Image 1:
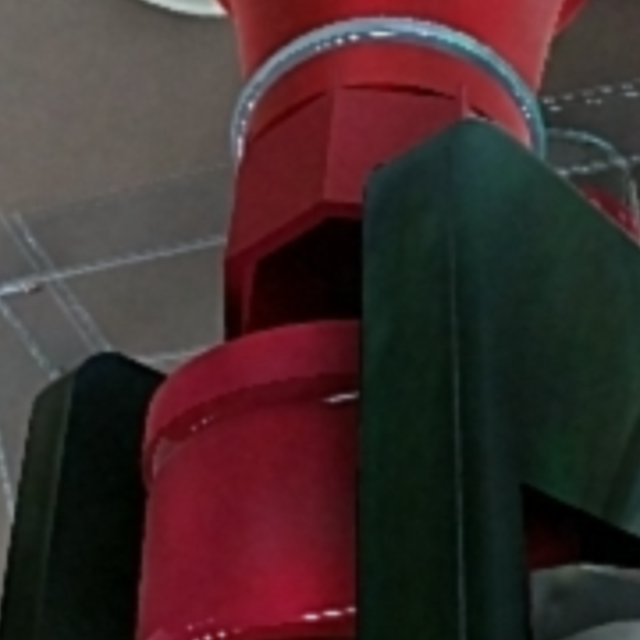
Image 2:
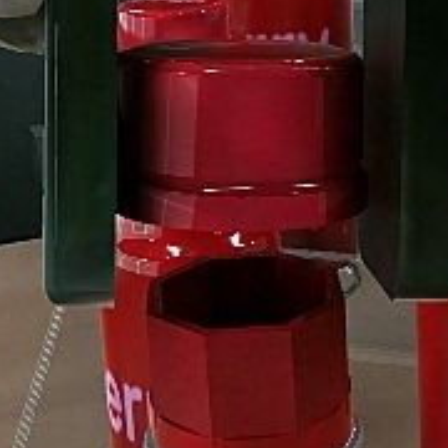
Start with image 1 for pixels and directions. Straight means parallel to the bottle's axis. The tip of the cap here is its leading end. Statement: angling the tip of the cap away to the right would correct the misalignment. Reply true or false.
true
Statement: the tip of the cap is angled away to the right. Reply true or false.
false
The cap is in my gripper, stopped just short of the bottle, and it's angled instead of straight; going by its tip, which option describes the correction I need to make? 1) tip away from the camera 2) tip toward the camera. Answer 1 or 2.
1
